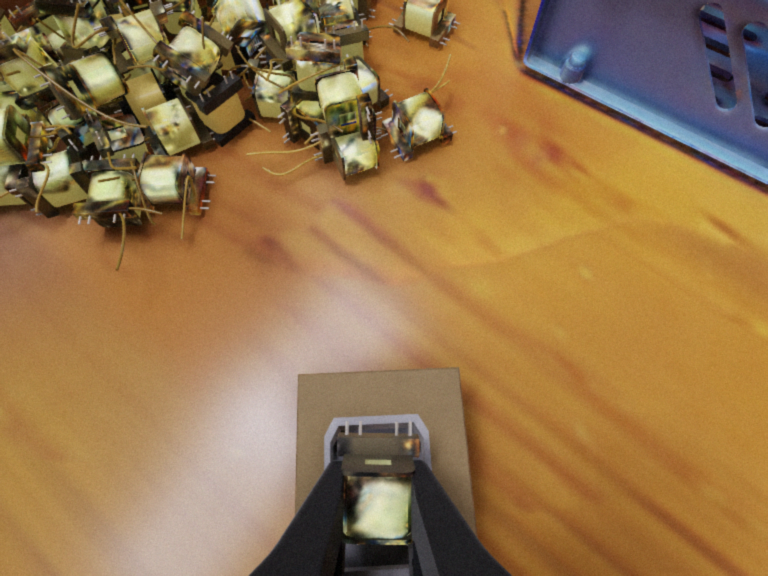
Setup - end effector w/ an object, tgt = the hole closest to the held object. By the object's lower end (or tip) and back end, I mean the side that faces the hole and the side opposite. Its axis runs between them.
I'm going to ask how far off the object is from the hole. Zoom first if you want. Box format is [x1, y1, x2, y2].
[240, 256, 560, 576]
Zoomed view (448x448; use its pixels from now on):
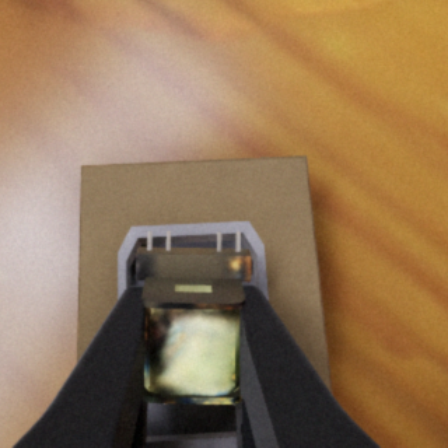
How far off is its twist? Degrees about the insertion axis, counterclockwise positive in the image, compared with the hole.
-4
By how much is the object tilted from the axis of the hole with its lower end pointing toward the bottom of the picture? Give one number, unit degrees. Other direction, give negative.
-23
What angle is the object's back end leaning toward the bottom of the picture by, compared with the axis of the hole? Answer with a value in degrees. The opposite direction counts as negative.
23
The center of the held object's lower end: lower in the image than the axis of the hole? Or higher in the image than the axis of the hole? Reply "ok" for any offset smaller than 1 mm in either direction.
higher
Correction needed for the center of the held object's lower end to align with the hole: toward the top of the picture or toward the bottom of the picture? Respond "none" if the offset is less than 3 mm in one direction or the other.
none
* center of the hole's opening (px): (194, 331)
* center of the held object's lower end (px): (192, 313)
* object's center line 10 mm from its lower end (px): (192, 340)
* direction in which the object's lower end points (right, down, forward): [-0.01, 0.01, 1.00]
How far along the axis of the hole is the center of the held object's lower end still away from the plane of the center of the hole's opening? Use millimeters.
Can't tell exactly when looking along the axis: roughly 1 to 14 mm. A side view would help.
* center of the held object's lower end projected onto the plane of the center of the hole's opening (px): (192, 316)
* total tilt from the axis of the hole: 23 degrees
